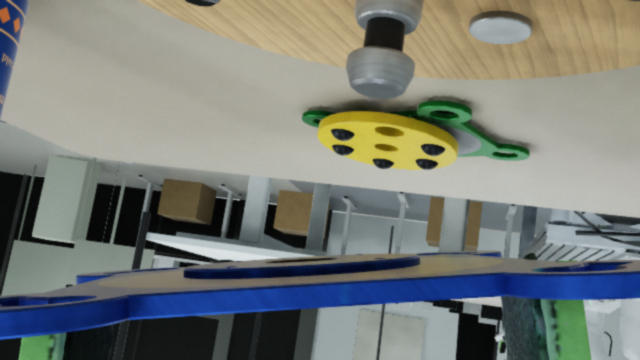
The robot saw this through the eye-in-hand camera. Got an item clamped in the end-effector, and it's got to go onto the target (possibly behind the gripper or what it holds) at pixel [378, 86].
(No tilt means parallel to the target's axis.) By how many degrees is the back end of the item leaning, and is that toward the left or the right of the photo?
12°, toward the right.

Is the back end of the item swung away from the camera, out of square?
Yes

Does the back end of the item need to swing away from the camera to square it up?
No

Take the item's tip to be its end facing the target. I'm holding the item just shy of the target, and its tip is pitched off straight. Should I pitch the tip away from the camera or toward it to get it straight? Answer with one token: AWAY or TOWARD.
AWAY

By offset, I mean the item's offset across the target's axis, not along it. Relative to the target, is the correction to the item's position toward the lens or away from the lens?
Toward the lens

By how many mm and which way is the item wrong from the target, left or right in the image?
8.9 mm left

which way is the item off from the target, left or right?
left

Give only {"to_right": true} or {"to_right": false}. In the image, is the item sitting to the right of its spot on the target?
{"to_right": false}
